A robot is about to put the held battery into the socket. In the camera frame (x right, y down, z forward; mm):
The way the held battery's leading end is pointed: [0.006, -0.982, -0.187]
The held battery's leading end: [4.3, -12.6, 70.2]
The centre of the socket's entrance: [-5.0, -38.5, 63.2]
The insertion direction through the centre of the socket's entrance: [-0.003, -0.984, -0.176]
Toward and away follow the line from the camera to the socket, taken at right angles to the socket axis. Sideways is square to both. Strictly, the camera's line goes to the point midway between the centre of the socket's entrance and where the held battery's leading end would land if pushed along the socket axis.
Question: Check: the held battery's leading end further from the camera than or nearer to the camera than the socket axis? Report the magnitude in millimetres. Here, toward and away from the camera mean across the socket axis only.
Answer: 2.3 mm further
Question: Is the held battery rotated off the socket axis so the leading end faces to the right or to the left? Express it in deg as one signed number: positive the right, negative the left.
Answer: +1
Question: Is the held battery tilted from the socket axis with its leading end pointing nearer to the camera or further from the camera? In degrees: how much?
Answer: 1° nearer
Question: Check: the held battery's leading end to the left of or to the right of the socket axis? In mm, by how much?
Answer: 9.3 mm right
